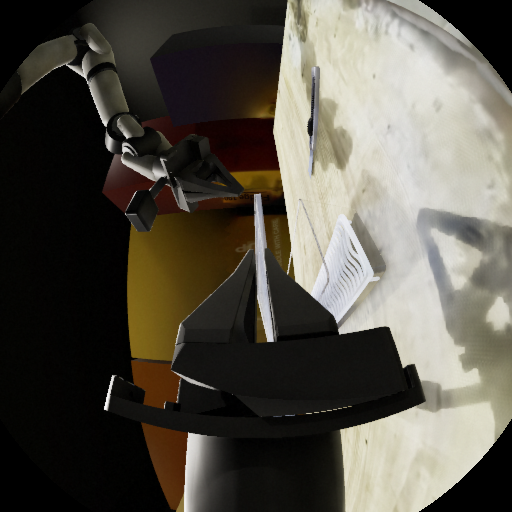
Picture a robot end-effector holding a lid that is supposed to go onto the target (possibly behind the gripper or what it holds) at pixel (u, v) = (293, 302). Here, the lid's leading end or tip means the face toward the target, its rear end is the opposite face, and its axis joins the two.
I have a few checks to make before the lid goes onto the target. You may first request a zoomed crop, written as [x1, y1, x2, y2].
[170, 150, 470, 450]
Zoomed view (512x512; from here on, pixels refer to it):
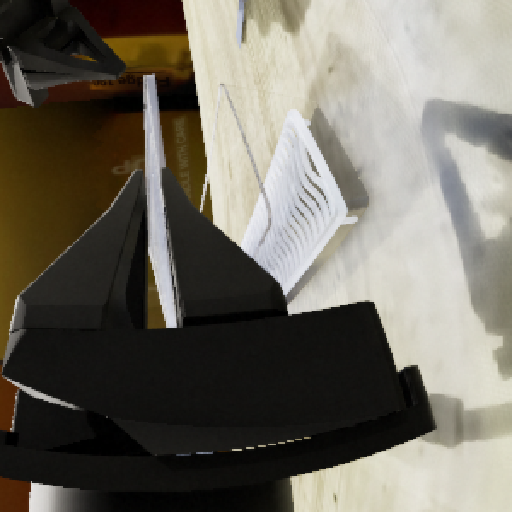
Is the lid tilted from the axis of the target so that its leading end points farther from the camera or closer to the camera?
closer
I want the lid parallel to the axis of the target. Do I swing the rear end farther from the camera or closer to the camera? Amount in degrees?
closer, 6.3°
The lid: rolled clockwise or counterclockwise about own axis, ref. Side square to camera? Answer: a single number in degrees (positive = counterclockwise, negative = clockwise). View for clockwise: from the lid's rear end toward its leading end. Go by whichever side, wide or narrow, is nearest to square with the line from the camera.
24.9
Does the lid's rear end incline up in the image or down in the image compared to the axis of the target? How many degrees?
up, 0.6°
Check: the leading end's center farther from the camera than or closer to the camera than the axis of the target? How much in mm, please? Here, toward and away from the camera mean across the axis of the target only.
Can't tell exactly from this view: probably between 29 mm closer and 2 mm farther. A closer look or another angle would help.
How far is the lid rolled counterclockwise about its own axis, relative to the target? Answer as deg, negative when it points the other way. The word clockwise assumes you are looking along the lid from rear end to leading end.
-0.1
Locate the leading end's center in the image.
(174, 270)
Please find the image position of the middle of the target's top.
(210, 260)
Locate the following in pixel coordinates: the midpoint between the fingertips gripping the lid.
(153, 181)
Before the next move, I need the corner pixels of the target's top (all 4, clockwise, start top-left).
(220, 77), (272, 219), (200, 356), (188, 273)
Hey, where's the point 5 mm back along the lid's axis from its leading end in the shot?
(167, 270)
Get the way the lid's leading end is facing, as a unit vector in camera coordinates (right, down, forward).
[0.99, -0.09, -0.08]
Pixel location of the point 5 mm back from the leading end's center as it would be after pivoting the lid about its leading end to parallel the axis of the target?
(167, 270)
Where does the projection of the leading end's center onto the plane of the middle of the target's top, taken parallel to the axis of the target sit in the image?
(213, 266)
